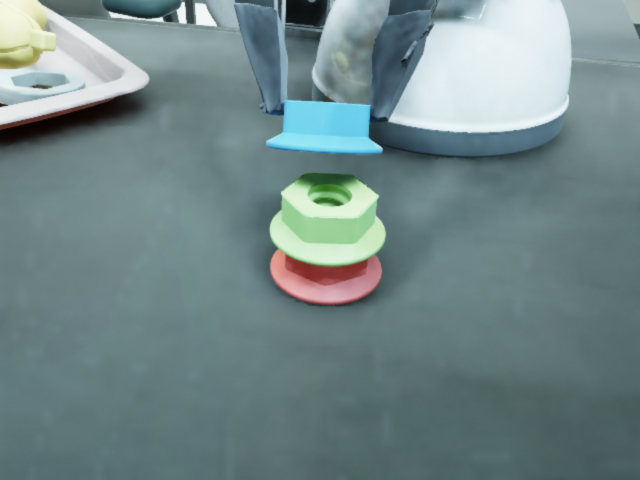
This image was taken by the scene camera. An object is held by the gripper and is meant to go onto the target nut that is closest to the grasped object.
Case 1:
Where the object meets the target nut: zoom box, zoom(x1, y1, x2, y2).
zoom(230, 70, 430, 270)
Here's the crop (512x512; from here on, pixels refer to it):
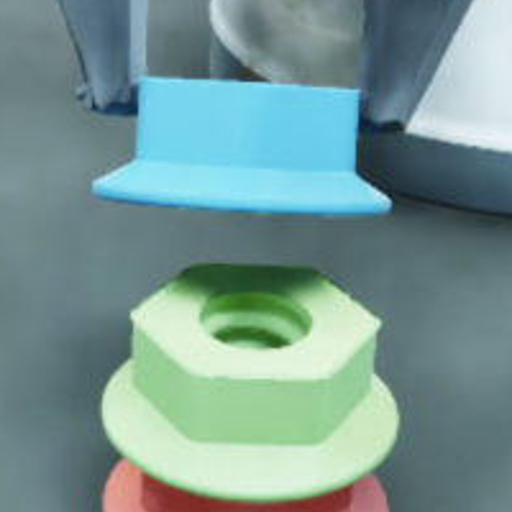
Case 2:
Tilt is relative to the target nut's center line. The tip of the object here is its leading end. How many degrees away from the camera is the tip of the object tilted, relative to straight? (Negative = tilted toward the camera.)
-23°
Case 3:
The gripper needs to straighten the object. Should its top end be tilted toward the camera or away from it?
toward
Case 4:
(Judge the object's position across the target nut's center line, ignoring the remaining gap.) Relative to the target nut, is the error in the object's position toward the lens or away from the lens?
Away from the lens
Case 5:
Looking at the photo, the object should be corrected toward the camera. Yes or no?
Yes
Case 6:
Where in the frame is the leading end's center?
(240, 204)
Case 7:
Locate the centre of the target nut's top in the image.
(255, 317)
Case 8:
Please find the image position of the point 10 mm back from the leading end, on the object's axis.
(245, 116)
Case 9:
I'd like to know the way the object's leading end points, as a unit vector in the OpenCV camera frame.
[-0.06, 0.98, 0.20]
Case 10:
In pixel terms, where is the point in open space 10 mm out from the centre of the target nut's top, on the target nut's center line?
(260, 236)
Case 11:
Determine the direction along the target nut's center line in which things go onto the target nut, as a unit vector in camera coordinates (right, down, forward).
[-0.05, 0.83, 0.56]
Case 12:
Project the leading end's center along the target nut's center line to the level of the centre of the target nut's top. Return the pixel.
(237, 262)
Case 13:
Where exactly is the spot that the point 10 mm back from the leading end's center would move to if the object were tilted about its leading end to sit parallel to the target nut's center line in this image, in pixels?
(245, 123)
